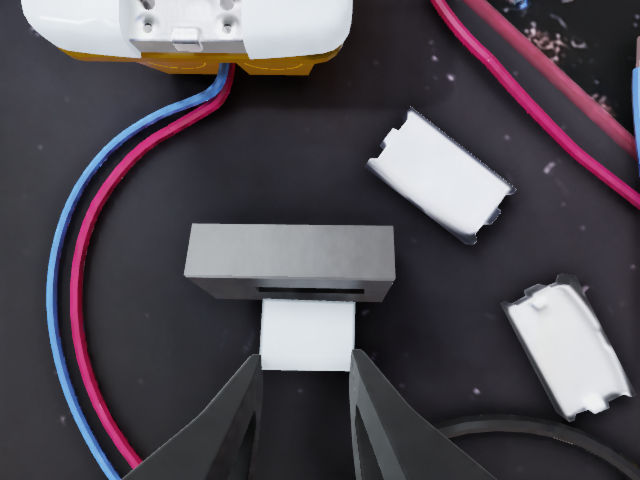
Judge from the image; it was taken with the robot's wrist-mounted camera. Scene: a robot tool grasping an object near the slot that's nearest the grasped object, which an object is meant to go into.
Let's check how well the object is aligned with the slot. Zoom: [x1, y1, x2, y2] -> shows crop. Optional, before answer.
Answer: [220, 220, 410, 410]
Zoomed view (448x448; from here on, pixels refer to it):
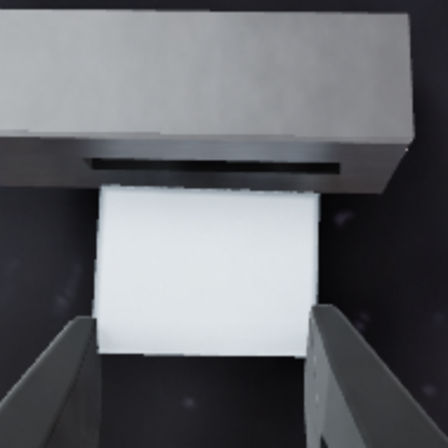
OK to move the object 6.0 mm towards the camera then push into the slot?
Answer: No. Swing the object's rear end 12.6° towards the camera, pivoting on its leading end. Turn it 9.3° counterclockwise, as seen from its rear end. Then make that move, and guide it straight in.
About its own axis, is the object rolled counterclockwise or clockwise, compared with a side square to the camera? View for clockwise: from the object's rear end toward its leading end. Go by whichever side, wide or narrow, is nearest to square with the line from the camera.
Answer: Clockwise
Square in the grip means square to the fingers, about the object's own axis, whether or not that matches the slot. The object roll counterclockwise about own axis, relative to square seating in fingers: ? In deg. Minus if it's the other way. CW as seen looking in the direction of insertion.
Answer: -4.8
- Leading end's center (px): (210,189)
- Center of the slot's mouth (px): (213,166)
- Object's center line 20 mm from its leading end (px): (203,353)
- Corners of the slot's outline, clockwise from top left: (81,157), (344,162), (340,174), (91,169)
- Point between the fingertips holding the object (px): (203,351)
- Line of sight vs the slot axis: 76.8°
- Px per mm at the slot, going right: 8.3
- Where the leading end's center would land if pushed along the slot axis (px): (211,177)
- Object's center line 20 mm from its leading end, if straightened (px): (204,356)
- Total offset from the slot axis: 6.0 mm
